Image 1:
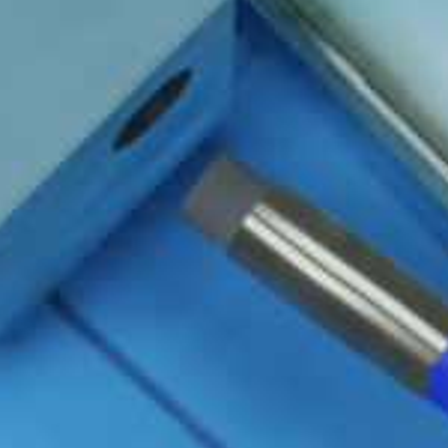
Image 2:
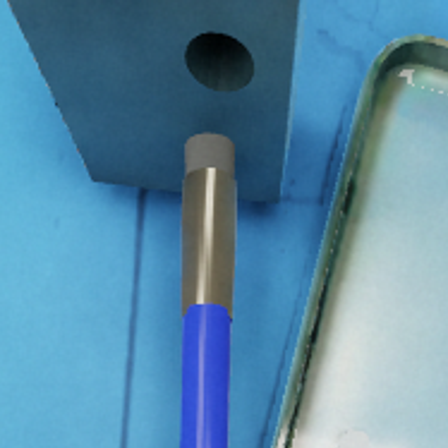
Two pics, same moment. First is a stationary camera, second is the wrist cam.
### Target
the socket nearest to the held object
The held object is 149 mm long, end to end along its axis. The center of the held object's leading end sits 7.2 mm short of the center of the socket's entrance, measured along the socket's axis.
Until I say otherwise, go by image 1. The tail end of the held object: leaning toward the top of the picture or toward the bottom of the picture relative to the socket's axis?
up
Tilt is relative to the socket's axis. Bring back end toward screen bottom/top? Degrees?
Toward screen bottom, 7.6°
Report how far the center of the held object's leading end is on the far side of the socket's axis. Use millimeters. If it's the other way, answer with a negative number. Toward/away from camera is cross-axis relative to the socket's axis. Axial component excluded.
6
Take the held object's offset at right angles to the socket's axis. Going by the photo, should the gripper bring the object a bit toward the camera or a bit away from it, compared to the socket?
A bit toward the camera, 6 mm.
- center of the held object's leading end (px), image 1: (201, 182)
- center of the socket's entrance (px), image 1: (152, 110)
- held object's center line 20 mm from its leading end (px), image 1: (374, 306)
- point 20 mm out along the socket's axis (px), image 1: (310, 258)
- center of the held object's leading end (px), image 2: (210, 147)
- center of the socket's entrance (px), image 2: (219, 64)
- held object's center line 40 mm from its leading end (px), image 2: (205, 391)
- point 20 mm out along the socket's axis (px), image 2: (200, 205)
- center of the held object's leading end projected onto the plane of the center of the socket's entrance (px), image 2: (216, 99)
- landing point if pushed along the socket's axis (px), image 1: (149, 133)
